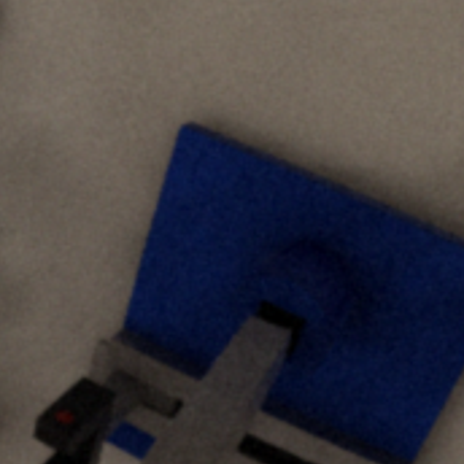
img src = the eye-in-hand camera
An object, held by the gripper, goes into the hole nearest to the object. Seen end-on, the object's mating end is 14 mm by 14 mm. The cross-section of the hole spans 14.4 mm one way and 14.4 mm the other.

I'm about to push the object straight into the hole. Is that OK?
No. Swing the object's tail end 2° left, pivoting on its leading end. Twist it 5° clockwise, as seen from its tail end. Then push it straight in.

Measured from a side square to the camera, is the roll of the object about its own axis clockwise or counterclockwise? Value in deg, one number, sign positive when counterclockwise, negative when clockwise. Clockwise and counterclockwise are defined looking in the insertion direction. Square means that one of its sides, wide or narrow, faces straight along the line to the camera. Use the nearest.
15

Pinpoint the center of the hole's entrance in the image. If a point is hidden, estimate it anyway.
(275, 330)

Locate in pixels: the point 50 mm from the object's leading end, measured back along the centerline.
(213, 424)

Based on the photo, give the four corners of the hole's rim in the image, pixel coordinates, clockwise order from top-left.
(261, 300), (305, 320), (289, 359), (247, 340)

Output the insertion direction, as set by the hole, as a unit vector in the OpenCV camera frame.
[0.25, -0.32, 0.91]

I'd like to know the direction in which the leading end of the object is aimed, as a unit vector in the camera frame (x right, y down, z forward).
[0.21, -0.32, 0.92]

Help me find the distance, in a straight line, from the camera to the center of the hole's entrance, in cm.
23.4 cm

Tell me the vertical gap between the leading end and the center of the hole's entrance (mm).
9.7 mm

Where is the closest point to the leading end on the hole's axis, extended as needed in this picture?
(266, 343)

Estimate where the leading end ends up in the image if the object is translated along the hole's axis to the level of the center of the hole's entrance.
(274, 329)

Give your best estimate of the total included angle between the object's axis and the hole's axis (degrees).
2°
